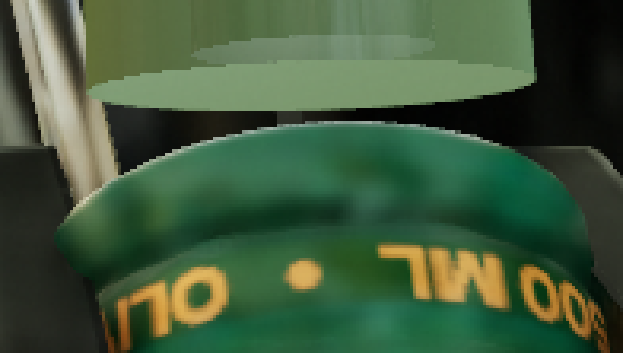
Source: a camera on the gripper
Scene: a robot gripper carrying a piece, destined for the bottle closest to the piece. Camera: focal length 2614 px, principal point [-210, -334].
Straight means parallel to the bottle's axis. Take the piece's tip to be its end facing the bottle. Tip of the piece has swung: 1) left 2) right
1
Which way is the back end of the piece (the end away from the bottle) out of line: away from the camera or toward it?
Toward it
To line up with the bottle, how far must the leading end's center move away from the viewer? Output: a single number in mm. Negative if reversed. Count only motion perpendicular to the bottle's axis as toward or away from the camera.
-5
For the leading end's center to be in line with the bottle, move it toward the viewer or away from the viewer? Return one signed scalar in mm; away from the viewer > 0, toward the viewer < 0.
-5
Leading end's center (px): [308, 238]
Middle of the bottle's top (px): [307, 87]
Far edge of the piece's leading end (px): [322, 346]
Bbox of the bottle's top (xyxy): [86, 59, 534, 111]
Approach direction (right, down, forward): [-0.01, -0.96, 0.27]
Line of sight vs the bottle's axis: 84°
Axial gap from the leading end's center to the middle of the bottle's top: 8 mm
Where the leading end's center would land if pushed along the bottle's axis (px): [299, 97]
